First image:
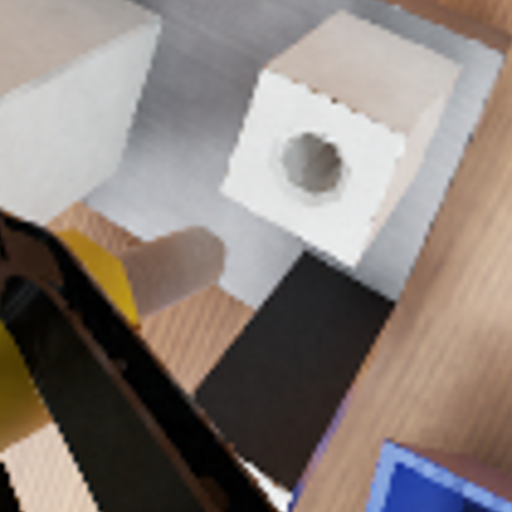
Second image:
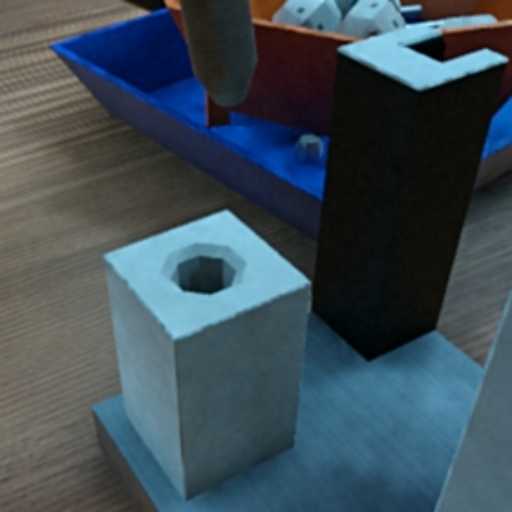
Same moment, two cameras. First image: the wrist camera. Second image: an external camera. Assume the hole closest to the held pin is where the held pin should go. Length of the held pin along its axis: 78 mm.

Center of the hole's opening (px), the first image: [308, 166]
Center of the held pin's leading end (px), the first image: [213, 250]
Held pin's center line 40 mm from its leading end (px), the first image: [51, 319]
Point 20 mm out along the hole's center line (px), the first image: [260, 217]
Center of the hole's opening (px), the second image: [203, 267]
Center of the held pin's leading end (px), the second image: [230, 97]
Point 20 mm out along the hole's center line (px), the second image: [200, 153]
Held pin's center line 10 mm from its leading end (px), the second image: [218, 27]
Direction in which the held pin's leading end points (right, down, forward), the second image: [0.21, 0.58, 0.79]
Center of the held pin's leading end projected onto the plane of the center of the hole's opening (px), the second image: [229, 269]
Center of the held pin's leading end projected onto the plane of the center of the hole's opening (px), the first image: [286, 174]
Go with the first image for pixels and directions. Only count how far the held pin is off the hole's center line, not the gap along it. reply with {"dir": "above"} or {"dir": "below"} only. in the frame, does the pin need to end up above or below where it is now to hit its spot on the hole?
{"dir": "above"}
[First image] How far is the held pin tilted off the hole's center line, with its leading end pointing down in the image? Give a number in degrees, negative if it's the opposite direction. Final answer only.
+14
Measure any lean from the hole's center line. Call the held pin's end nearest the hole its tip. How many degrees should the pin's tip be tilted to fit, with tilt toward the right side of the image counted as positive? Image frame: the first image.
-2°
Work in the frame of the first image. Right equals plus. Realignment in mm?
3 mm
